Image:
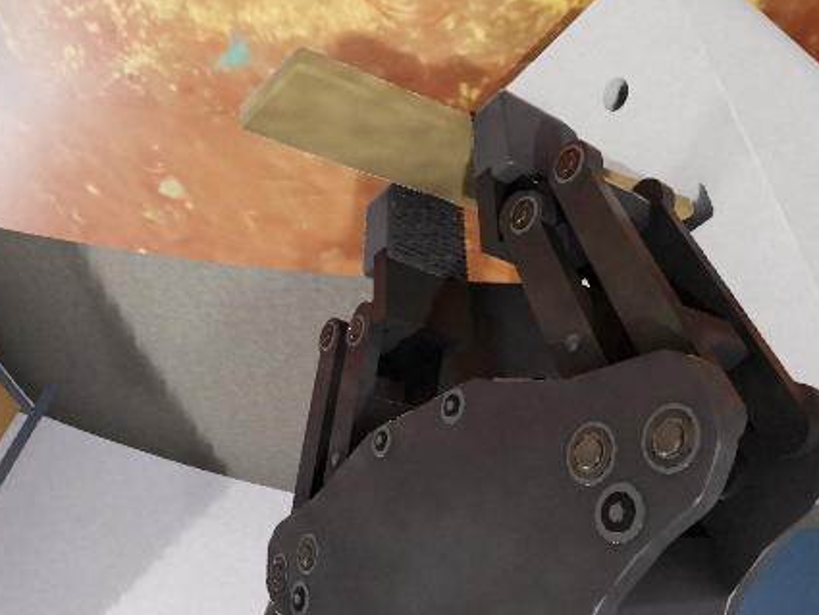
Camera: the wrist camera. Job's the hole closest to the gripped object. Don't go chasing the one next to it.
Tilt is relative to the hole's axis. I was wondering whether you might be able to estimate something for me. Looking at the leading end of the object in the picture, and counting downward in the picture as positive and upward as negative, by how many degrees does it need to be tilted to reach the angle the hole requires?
-3°
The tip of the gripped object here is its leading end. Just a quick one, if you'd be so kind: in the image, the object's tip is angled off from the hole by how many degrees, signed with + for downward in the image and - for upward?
+3°
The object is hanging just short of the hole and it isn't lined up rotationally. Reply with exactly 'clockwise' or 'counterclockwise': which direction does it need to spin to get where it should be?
counterclockwise
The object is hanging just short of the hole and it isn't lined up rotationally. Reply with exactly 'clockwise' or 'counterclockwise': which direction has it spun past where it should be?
clockwise
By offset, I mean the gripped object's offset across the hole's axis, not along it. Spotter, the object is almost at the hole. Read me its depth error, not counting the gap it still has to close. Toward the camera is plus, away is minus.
-1.8 mm
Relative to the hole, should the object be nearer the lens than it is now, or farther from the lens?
Nearer
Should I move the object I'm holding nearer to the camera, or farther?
I should move it nearer.
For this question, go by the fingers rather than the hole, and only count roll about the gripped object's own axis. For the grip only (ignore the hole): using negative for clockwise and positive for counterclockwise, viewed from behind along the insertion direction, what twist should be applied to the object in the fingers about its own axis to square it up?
10°
